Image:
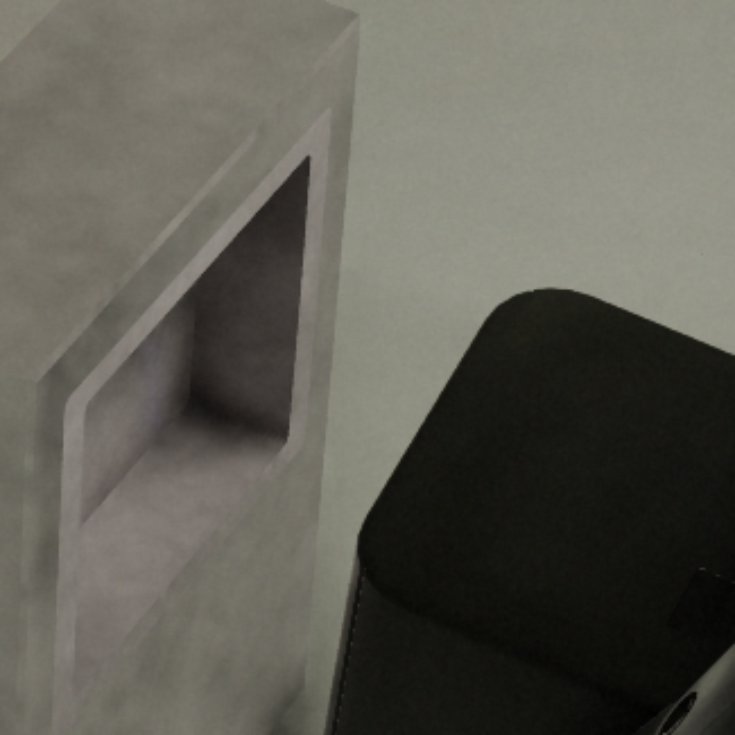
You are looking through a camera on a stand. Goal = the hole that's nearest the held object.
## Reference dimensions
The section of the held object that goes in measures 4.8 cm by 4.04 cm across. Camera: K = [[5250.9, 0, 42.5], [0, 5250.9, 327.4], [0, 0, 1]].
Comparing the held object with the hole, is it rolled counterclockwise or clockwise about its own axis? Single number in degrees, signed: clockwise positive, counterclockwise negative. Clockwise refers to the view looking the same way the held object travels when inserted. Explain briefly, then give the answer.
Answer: Across its leading end, its midline runs from (323, 661) to (480, 406)
Matched to the hole, that would run from (326, 647) to (477, 421)
So it's rolled about 7° counterclockwise
=> -7

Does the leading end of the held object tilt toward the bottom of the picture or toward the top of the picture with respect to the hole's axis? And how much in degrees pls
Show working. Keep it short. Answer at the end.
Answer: Leading end at (403, 531)
30 mm back along its center line: (665, 644)
If it were straight, that would be at (663, 635)
The difference has a component of 7.9 px toward the bottom of the picture
At about 9.67 px/mm, that's 7.9 / 9.67 = 0.8 mm
Its back end leans asin(0.8 / 30) = 2° that way, so its leading end points toward the top of the picture
=> 2° up

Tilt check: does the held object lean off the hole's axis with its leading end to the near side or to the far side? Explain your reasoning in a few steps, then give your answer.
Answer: Leading end at (403, 531)
30 mm back along its center line: (665, 644)
If it were straight, that would be at (663, 635)
The difference has a component of 7.9 px to the far side
At about 2.35 px/mm, that's 7.9 / 2.35 = 3.4 mm
Its back end leans asin(3.4 / 30) = 7° that way, so its leading end points to the near side
=> Near side
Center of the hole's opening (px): (192, 423)
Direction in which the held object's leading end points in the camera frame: [-0.89, -0.38, 0.26]
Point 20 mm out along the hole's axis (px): (358, 489)
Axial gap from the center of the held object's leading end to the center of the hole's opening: 26.6 mm
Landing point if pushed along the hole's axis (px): (182, 443)
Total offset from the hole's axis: 2.4 mm
